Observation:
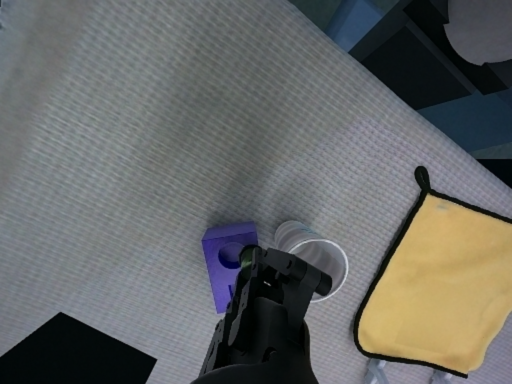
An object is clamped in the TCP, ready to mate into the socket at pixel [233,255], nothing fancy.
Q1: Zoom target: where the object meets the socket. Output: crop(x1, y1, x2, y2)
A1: crop(190, 220, 290, 320)
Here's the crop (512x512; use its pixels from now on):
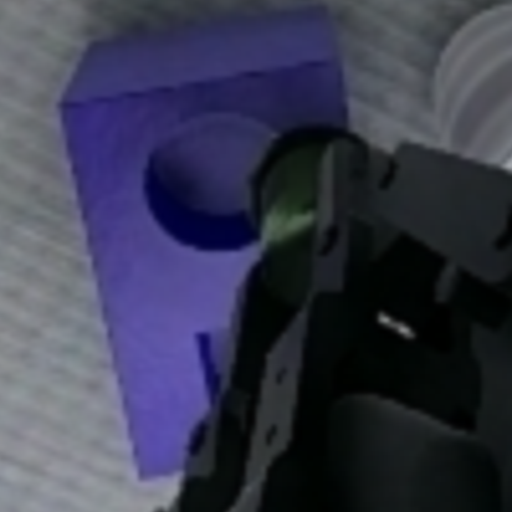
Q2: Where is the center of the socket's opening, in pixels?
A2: (220, 183)
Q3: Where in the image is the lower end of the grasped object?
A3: (318, 191)
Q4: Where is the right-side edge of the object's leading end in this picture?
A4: (391, 190)
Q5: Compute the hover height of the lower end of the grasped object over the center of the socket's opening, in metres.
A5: 0.010
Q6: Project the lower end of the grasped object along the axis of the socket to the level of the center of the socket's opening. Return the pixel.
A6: (315, 169)
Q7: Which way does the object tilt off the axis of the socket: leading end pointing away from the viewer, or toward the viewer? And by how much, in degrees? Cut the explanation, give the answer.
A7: 1 degree away
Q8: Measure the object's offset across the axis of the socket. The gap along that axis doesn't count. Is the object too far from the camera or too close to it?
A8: Too close to the camera, by 2 mm.
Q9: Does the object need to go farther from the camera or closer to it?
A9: Farther from the camera, by 2 mm.
